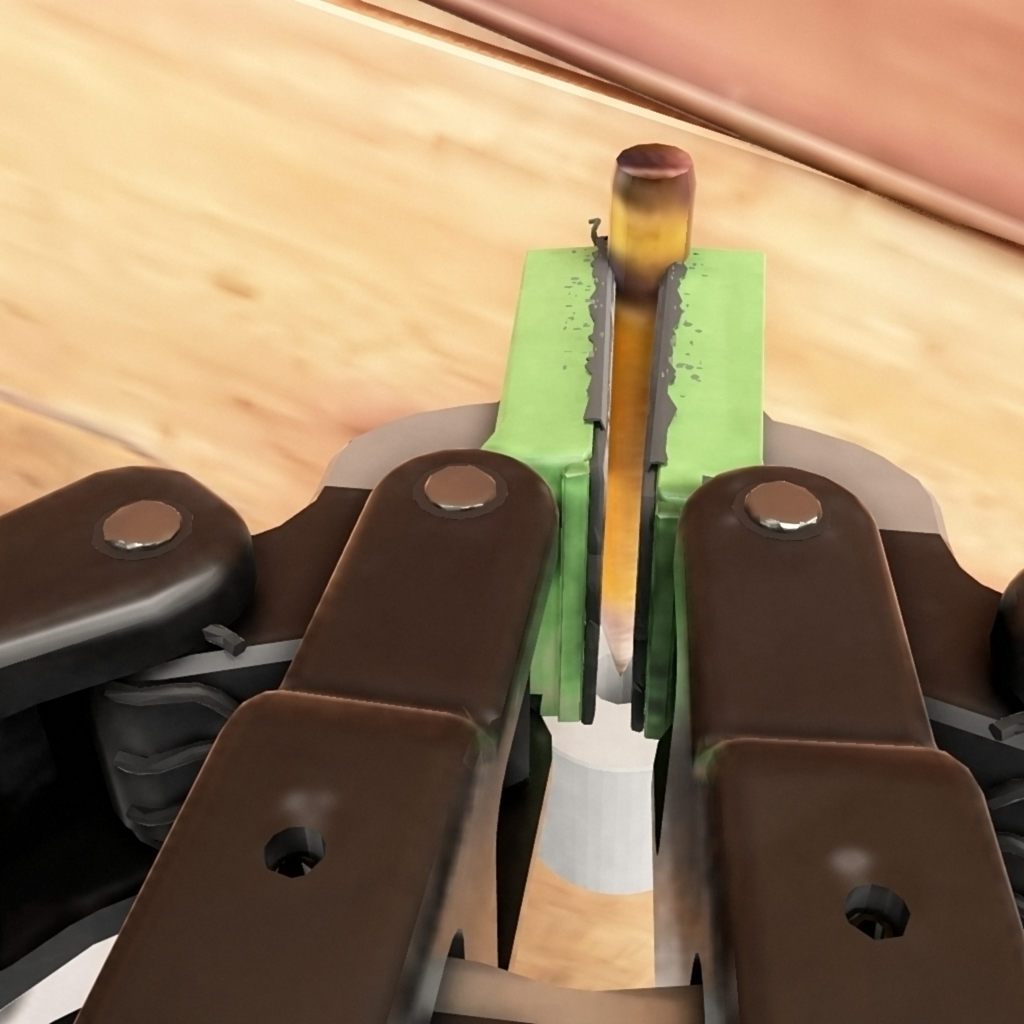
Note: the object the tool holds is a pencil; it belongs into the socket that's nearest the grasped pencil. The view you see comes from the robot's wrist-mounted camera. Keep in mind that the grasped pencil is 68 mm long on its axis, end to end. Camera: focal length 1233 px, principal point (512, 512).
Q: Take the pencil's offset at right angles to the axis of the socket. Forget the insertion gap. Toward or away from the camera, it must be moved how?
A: Away from the camera
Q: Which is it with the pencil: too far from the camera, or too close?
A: Too close to the camera, 7.4 mm.
